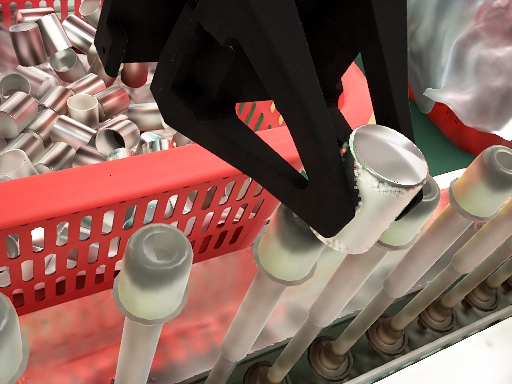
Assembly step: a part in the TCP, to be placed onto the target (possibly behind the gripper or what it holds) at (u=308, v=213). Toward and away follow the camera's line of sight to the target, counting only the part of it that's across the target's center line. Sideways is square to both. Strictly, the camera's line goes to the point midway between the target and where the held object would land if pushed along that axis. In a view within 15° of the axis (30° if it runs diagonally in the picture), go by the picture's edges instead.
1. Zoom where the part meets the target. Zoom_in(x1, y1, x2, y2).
zoom_in(240, 110, 410, 280)
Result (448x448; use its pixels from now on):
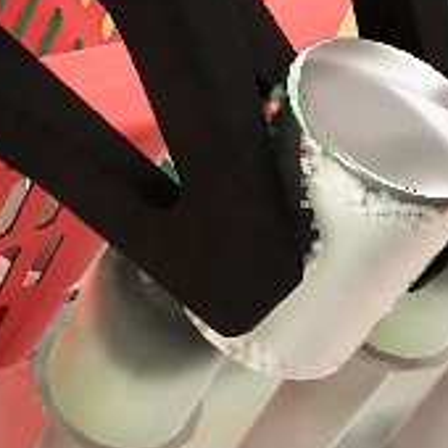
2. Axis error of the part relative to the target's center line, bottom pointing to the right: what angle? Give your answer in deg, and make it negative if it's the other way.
-4
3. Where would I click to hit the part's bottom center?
[266, 293]
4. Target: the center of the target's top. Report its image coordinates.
[180, 273]
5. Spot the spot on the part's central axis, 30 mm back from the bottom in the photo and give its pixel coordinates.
[387, 127]
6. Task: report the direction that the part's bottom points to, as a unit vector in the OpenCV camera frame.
[-0.34, 0.64, 0.69]
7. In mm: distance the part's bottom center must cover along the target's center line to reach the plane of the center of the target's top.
4.0 mm
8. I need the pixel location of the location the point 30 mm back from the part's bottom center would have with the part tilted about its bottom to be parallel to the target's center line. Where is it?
[364, 131]
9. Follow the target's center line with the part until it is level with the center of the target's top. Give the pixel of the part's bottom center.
[255, 312]
